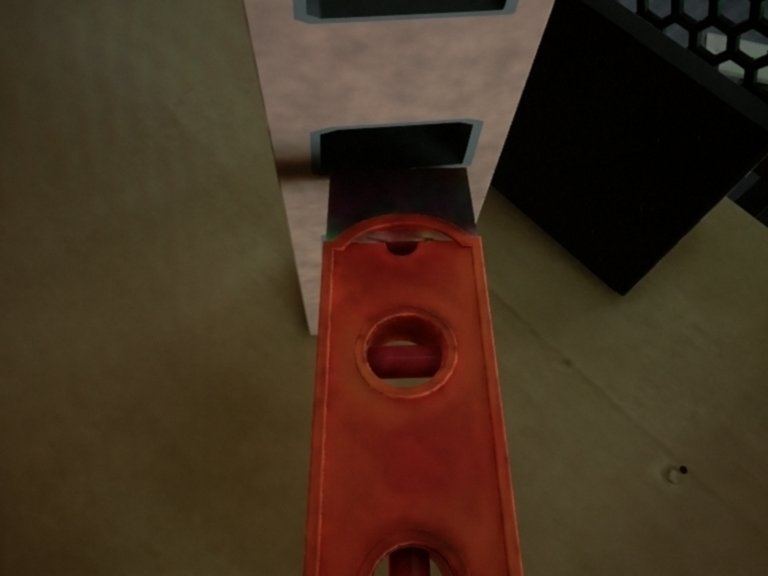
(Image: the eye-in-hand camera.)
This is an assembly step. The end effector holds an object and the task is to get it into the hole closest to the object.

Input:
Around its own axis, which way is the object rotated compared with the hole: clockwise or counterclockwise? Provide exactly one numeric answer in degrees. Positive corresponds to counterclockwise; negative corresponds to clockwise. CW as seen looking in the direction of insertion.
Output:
2

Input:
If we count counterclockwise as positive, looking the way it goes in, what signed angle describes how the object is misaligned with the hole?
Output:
2°

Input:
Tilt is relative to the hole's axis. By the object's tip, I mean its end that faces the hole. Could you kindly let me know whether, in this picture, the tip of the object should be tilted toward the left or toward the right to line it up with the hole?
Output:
The tip should be tilted toward the left.

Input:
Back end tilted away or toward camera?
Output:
toward

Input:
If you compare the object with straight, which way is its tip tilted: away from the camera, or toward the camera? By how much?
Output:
Away from the camera, 10 degrees

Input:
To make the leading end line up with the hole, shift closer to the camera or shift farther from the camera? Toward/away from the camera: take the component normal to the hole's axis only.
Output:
closer

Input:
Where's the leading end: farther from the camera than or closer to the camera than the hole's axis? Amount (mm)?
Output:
farther, 6 mm
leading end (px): [397, 175]
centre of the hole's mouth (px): [394, 148]
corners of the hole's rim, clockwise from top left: [317, 130], [474, 121], [462, 164], [321, 173]
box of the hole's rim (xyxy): [317, 121, 474, 173]
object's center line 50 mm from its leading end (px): [402, 320]
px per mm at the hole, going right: 3.4
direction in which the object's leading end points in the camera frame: [-0.01, -0.84, 0.55]
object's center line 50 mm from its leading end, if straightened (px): [420, 332]
